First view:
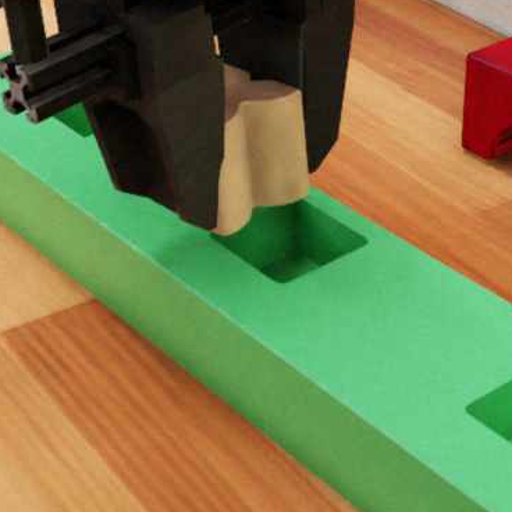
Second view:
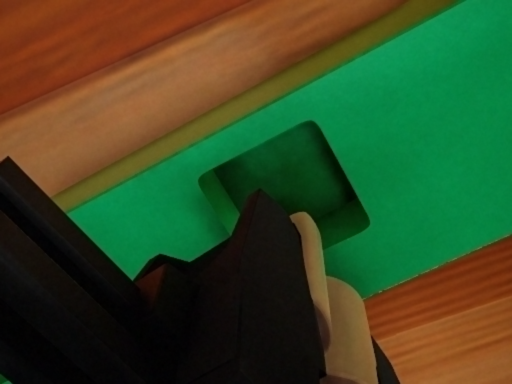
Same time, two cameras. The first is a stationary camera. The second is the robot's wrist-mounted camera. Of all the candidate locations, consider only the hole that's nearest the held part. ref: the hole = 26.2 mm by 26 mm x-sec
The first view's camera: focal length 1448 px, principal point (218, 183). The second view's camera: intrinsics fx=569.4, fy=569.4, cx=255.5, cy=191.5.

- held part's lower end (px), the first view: (233, 196)
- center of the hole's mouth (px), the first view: (289, 238)
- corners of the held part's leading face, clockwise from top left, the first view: (154, 198), (243, 156), (314, 194), (223, 239)
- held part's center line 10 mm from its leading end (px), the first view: (229, 155)
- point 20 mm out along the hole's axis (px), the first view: (288, 158)
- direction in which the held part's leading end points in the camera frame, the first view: [0.11, 0.87, 0.49]
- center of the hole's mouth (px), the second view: (285, 202)
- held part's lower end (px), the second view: (278, 284)
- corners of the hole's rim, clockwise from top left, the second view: (193, 178), (314, 115), (373, 226), (258, 280)
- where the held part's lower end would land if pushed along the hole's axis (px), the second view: (277, 254)
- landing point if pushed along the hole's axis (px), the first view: (235, 240)
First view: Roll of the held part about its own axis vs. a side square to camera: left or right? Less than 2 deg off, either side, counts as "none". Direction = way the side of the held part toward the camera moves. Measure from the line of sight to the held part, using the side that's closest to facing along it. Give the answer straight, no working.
right
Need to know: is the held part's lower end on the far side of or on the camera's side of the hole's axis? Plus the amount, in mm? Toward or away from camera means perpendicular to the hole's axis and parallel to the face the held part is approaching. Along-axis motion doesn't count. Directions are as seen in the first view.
0 mm
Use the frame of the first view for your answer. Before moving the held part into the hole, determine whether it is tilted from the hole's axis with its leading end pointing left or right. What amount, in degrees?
4.2 deg right
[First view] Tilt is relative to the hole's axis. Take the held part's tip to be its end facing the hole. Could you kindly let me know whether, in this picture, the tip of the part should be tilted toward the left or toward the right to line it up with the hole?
The tip should be tilted toward the left.
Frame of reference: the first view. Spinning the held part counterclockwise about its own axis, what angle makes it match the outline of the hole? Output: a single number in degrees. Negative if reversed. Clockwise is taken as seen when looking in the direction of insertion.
-0.6
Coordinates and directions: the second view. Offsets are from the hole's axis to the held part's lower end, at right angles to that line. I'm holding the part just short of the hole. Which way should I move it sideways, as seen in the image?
Right.
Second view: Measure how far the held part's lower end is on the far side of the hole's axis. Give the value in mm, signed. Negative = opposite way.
12
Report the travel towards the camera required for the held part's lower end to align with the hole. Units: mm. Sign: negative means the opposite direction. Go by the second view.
12
